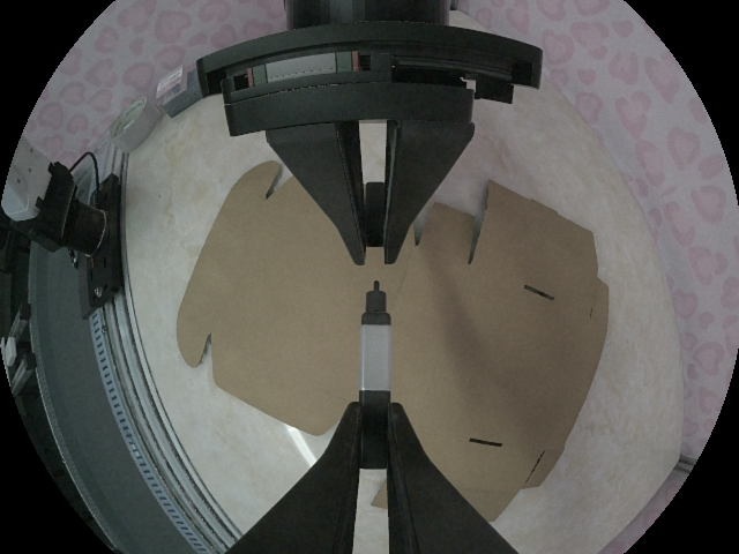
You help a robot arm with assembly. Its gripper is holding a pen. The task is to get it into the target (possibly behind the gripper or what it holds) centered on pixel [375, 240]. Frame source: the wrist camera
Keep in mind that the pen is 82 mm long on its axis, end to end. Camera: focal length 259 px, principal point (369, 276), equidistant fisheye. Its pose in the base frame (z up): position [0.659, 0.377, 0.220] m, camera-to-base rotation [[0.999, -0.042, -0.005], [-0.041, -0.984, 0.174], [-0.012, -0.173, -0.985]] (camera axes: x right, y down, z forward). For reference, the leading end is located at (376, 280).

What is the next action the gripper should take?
Shift the pen 0.8 mm to the left and 6.9 mm away from the viewer. Then push it straight in.
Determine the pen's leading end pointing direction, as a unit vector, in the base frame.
[0.06, 0.96, -0.27]
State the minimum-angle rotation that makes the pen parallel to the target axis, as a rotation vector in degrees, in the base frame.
[-1, 0, 0]
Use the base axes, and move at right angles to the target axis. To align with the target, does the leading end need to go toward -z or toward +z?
-z
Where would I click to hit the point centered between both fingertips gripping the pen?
(374, 413)
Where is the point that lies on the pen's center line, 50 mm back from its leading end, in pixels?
(374, 391)
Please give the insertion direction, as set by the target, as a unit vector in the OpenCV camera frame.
[0.02, -0.89, 0.45]
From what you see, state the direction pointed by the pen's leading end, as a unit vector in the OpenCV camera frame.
[0.02, -0.90, 0.44]
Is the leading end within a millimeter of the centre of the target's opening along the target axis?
no
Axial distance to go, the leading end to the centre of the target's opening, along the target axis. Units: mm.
27.6 mm
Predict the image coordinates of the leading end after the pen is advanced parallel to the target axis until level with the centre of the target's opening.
(376, 232)
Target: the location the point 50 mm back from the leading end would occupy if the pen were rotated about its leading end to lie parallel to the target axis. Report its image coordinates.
(375, 391)
